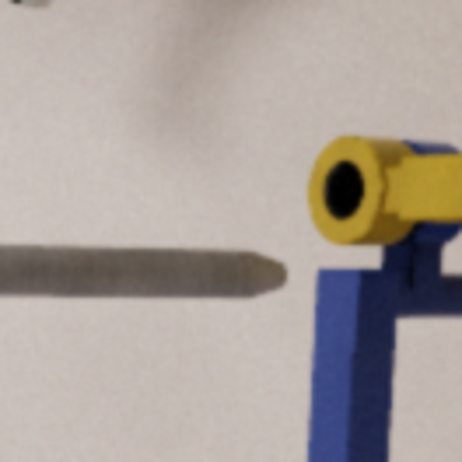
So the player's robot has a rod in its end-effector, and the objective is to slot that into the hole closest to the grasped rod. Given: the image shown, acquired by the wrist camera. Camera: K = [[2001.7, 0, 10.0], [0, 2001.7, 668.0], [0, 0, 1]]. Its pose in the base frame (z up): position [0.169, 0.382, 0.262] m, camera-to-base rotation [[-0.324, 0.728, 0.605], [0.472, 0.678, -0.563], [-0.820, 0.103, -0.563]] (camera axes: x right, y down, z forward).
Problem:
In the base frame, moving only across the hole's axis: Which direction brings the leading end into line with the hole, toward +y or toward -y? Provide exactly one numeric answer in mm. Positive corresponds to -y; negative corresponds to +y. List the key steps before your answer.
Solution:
Move toward the bottom of the picture ≈ -10.9 mm, along [0.85, 0.53, 0.00]
Move away from the viewer ≈ 3.8 mm, along [0.53, -0.85, 0.00]
y: -10.9 × 0.53 + 3.8 × -0.85 = -9.0 mm
Answer: 9.0

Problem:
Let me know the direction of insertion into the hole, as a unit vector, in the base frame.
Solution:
[0.00, 0.00, -1.00]

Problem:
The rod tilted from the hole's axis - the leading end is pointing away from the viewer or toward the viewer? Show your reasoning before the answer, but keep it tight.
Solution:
If it were straight, the rod would be seen about 48° from end-on
It's seen about 53° from end-on
Its tail end leans 53 - 48 = 5° away from the viewer, so its leading end points toward the viewer
Answer: Toward

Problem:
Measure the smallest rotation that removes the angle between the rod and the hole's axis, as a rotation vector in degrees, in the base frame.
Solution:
[-5, -3, 0]

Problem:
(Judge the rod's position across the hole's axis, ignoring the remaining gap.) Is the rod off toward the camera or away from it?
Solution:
toward

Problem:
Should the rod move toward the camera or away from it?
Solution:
away

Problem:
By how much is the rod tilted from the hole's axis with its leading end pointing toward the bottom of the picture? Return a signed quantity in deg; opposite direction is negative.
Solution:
0
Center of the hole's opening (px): (343, 190)
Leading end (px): (278, 275)
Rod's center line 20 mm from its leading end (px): (146, 273)
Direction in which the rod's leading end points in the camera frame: [0.87, -0.08, 0.48]

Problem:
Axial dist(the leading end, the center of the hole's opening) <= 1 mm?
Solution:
No
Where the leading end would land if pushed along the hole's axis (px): (358, 276)
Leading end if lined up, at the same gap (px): (263, 186)
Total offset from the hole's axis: 11.6 mm
